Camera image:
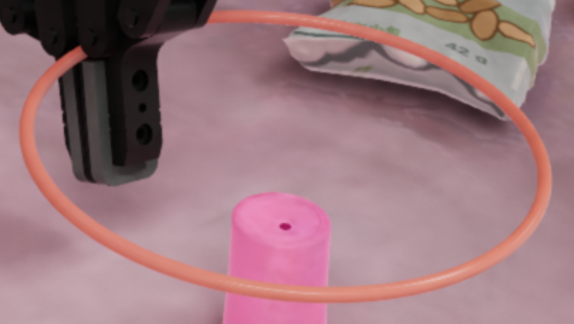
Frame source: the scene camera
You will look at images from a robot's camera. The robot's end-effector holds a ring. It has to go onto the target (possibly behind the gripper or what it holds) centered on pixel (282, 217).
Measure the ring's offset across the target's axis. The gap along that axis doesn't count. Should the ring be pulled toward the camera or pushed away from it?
pulled

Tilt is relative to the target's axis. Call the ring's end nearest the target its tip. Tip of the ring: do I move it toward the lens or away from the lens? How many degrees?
Toward the lens, 3°

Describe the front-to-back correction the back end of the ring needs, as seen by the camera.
Leaning away from the camera

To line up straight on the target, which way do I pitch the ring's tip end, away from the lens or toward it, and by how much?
Toward the lens, 3°
